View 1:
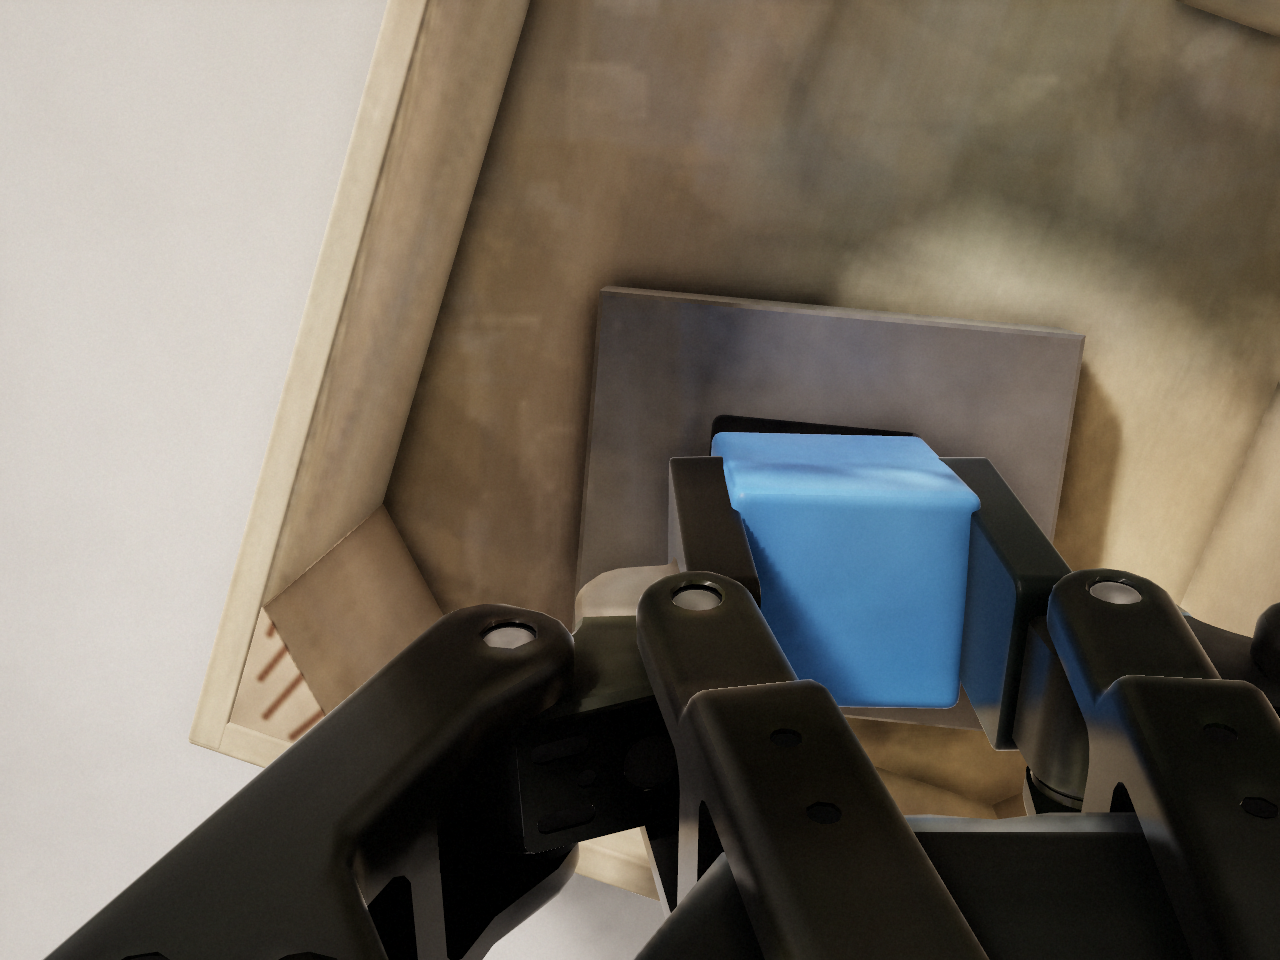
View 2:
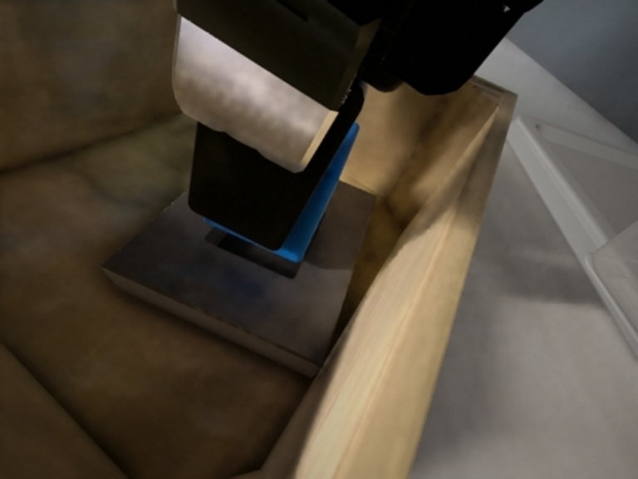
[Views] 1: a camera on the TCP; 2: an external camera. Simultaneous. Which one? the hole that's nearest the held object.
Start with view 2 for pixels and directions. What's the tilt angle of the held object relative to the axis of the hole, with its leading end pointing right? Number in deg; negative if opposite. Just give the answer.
-6
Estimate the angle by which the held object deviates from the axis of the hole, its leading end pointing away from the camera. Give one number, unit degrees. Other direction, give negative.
-4
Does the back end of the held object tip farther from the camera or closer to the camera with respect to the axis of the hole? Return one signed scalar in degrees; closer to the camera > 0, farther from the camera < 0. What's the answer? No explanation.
-4
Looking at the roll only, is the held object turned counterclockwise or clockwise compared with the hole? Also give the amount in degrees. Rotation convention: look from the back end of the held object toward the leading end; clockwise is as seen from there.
3° counterclockwise
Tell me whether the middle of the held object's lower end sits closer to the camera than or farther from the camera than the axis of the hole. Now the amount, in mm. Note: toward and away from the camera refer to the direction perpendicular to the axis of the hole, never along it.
0.2 mm farther
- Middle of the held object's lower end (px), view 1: (810, 527)
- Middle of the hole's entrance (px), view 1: (807, 520)
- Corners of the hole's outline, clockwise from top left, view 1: (713, 413), (924, 433), (899, 625), (694, 604)
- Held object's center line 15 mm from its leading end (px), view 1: (829, 564)
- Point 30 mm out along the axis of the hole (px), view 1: (824, 576)
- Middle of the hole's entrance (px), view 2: (271, 224)
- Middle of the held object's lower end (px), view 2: (271, 212)
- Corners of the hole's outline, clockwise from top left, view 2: (254, 181), (327, 212), (293, 280), (202, 239)
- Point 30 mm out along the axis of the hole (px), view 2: (281, 140)
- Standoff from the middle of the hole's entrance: 5.6 mm
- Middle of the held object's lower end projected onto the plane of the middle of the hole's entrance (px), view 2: (270, 224)
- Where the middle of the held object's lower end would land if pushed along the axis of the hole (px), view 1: (808, 518)
